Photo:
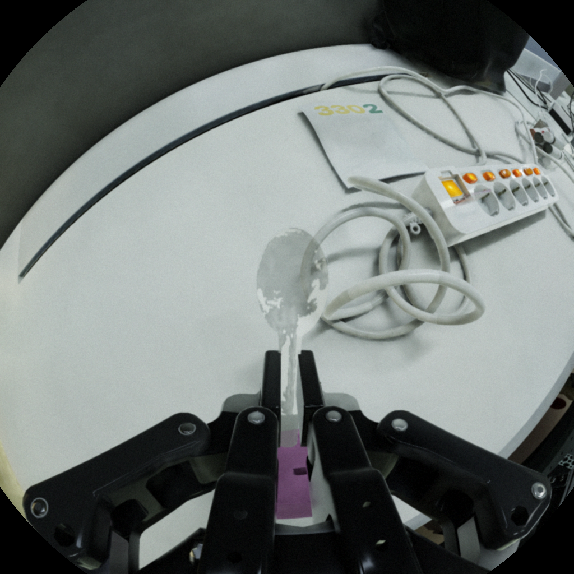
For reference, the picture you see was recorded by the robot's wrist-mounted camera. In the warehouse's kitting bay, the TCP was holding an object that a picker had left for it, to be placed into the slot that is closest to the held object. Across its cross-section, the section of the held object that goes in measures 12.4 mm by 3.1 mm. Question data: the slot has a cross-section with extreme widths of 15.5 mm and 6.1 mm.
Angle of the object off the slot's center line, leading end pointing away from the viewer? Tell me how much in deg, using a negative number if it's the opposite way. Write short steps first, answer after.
Leading end at (285, 446)
50 mm back along its center line: (288, 385)
If it were straight, that would be at (263, 386)
The difference has a component of 4.1 px toward the viewer
At about 1.34 px/mm, that's 4.1 / 1.34 = 3.1 mm
Its back end leans asin(3.1 / 50) = 4° that way, so its leading end points away from the viewer
So: 4
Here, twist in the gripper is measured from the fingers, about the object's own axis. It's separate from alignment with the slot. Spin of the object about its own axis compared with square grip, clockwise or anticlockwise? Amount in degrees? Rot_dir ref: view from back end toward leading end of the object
clockwise, 8°
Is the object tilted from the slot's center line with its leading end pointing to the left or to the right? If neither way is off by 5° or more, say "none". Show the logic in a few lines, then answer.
Leading end at (285, 446)
50 mm back along its center line: (288, 385)
If it were straight, that would be at (263, 386)
The difference has a component of 24.1 px to the right
At about 2.16 px/mm, that's 24.1 / 2.16 = 11.2 mm
Its back end leans asin(11.2 / 50) = 13° that way, so its leading end points to the left
So: left
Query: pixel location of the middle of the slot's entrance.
(304, 471)
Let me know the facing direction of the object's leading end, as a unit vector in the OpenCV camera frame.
[-0.03, 0.95, 0.30]
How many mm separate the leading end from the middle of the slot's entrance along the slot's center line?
34.6 mm
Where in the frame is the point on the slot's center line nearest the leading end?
(294, 444)
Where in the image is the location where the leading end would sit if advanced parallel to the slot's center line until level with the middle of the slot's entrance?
(296, 471)
